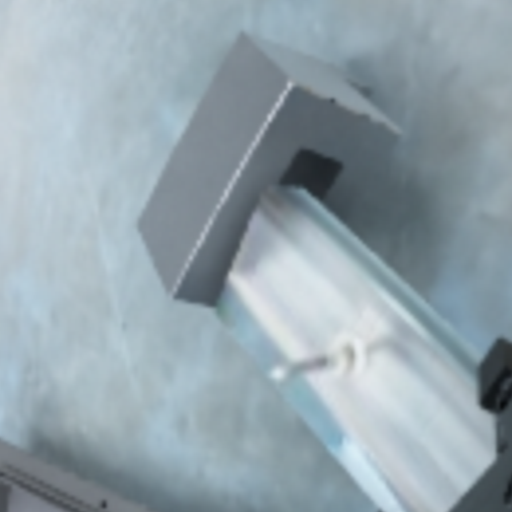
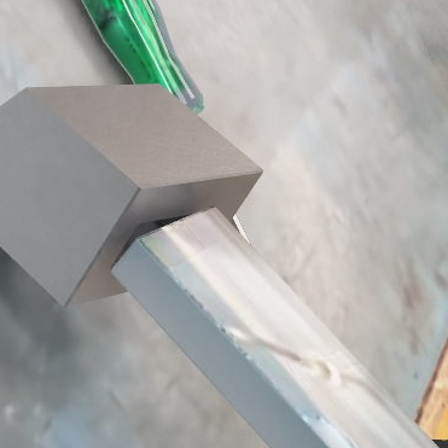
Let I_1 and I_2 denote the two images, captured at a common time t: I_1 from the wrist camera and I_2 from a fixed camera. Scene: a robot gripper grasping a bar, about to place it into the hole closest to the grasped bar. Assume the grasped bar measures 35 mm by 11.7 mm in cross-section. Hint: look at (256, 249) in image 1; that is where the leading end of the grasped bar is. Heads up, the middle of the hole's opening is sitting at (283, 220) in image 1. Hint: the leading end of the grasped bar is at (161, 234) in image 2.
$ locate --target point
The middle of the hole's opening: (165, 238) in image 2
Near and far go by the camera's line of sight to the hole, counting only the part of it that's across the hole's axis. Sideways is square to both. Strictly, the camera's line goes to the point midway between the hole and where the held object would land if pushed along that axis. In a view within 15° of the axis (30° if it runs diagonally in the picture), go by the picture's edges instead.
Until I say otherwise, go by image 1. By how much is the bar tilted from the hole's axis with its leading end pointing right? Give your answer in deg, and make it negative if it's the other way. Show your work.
Leading end at (256, 249)
50 mm back along its center line: (374, 376)
If it were straight, that would be at (343, 382)
The difference has a component of 28.9 px right
At about 5.07 px/mm, that's 28.9 / 5.07 = 5.7 mm
Its rear end leans asin(5.7 / 50) = 7° that way, so its leading end points left
So: -7
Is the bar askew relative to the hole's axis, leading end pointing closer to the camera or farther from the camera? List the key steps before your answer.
If it were straight, the bar would be seen about 38° from end-on
It's seen about 44° from end-on
Its rear end leans 44 - 38 = 6° farther from the camera, so its leading end points closer to the camera
So: Closer
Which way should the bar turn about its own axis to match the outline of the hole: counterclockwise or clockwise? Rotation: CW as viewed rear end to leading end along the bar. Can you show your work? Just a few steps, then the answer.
Across its leading end, its midline runs from (230, 311) to (285, 184)
Matched to the hole, that would run from (224, 310) to (291, 185)
So it's rolled about 6° counterclockwise
So: Clockwise
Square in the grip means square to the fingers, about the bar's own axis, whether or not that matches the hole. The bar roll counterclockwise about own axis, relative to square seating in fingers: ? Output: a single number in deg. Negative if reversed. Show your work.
Across its leading end, its midline runs from (230, 311) to (285, 184)
Square in the fingers, that would run from (224, 310) to (291, 185)
So it's rolled about 6° counterclockwise
So: 6
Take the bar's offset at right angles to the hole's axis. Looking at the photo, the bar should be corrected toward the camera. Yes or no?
Yes
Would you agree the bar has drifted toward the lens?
No
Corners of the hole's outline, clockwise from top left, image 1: (300, 146), (345, 164), (269, 288), (224, 276)
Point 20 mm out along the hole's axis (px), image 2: (227, 293)
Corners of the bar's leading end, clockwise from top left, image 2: (133, 232), (214, 203), (186, 236), (105, 268)
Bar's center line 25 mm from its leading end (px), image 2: (235, 316)
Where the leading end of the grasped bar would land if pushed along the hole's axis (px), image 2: (155, 229)
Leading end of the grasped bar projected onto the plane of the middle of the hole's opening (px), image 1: (253, 245)
